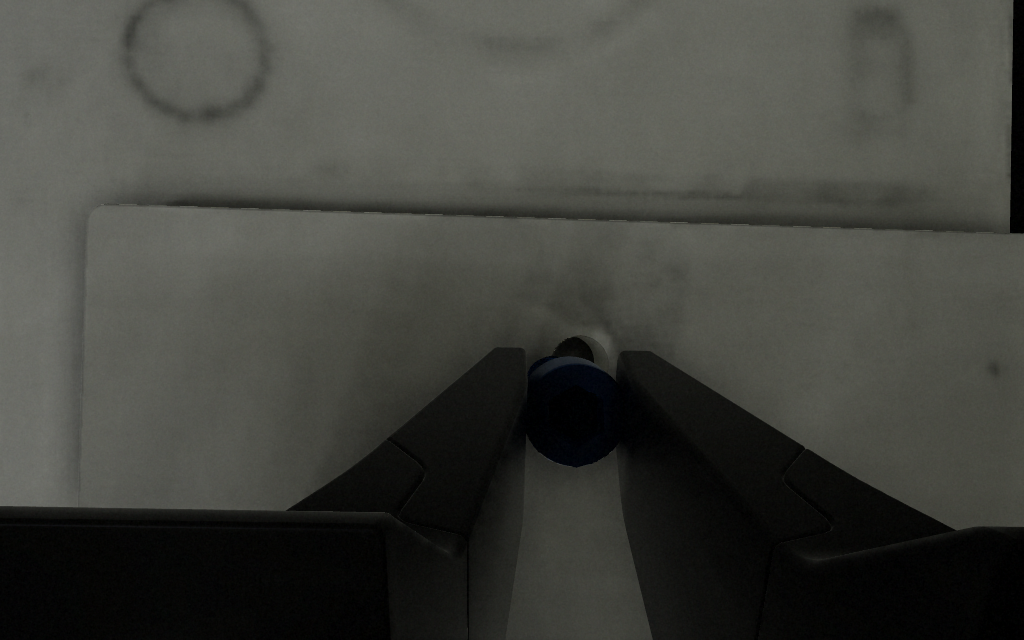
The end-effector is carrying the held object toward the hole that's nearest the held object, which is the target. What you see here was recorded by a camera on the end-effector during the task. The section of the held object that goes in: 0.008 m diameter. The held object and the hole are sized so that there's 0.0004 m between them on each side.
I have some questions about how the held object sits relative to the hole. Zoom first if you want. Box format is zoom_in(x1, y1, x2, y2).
zoom_in(450, 300, 630, 480)
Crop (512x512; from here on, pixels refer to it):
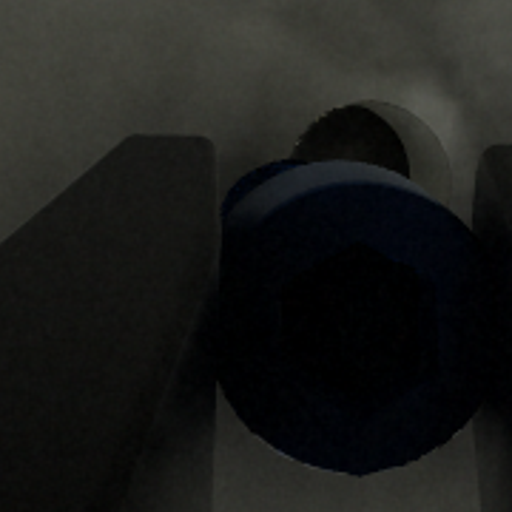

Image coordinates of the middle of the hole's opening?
x=369, y=184

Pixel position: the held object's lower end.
x=288, y=233

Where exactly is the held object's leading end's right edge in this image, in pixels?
x=364, y=233

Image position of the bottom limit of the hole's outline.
x=369, y=267

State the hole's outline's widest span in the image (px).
164

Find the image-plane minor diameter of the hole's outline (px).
160

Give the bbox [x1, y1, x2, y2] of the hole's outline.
[289, 102, 449, 265]

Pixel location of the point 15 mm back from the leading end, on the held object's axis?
x=322, y=279

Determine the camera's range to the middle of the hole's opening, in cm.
13.4 cm

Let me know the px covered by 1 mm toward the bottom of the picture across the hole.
18.5

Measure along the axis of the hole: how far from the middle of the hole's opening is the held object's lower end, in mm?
Hard to tell when looking along the axis: probably 0 to 8 mm. A look from the side would settle it.

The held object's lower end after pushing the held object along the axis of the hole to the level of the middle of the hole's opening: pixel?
x=284, y=231

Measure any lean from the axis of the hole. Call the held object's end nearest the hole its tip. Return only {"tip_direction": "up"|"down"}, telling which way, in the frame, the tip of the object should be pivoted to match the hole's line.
{"tip_direction": "down"}

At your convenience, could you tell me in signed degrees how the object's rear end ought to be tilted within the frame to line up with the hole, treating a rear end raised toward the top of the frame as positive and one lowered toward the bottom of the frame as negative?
+5°

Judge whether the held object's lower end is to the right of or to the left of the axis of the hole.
Left

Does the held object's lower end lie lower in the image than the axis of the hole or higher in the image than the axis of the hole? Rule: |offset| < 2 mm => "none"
Lower

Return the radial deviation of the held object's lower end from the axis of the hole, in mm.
5

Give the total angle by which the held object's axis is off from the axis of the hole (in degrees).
5
